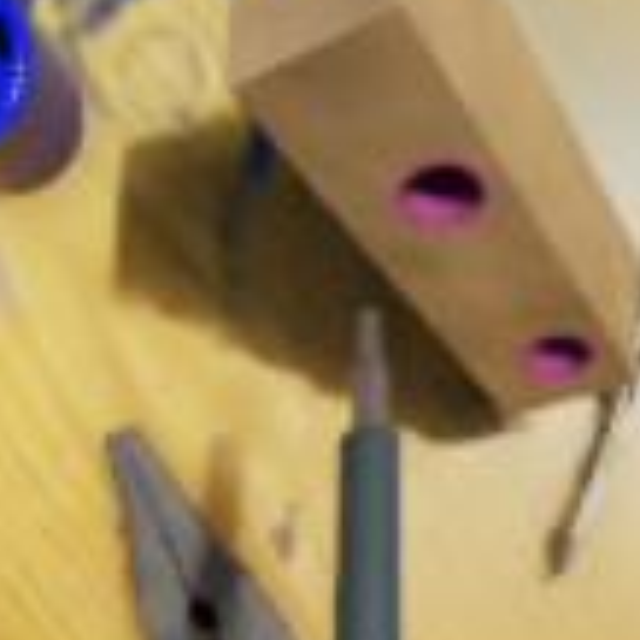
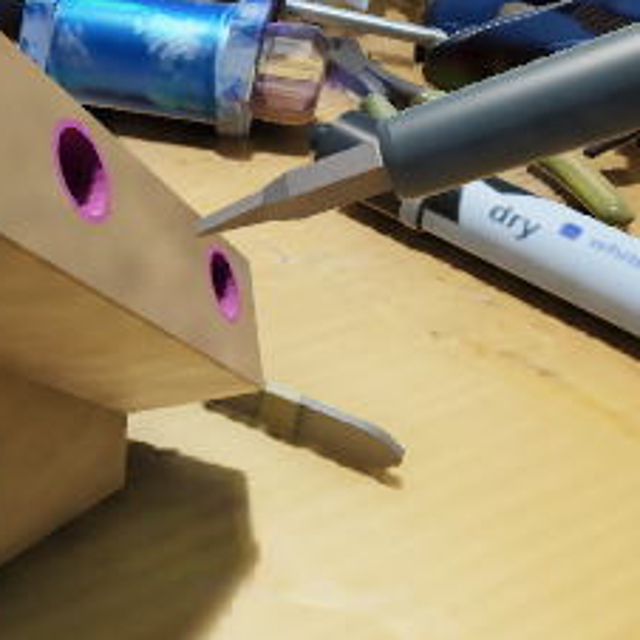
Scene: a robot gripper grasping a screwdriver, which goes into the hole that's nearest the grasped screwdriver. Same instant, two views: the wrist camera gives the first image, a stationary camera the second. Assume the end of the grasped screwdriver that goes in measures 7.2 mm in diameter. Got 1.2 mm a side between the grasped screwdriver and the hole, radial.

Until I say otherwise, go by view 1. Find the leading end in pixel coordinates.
(370, 310)
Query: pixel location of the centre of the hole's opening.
(442, 195)
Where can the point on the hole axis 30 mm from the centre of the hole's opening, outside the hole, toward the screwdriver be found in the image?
(438, 424)
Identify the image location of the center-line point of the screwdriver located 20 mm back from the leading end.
(369, 458)
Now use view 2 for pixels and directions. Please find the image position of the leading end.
(197, 228)
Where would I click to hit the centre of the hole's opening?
(83, 170)
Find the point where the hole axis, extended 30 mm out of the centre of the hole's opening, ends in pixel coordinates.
(378, 64)
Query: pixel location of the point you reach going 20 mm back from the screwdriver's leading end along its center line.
(420, 152)
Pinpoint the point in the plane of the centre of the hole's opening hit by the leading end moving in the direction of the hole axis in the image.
(91, 259)
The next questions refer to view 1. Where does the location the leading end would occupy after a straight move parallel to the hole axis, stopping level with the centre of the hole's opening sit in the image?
(373, 227)
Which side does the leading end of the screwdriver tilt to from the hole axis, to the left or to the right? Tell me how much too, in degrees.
1° left
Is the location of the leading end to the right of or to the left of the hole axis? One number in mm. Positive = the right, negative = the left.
-8.2
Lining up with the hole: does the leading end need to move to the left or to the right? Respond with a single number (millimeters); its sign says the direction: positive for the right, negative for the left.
+8.2
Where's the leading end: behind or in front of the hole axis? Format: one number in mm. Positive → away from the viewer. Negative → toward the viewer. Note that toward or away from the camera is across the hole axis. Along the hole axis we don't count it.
+5.6
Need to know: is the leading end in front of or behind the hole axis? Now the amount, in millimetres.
5.6 mm behind
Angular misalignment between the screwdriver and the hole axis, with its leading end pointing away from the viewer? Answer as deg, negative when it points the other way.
+2
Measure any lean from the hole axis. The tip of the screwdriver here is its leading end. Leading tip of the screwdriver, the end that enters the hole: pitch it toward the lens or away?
Toward the lens
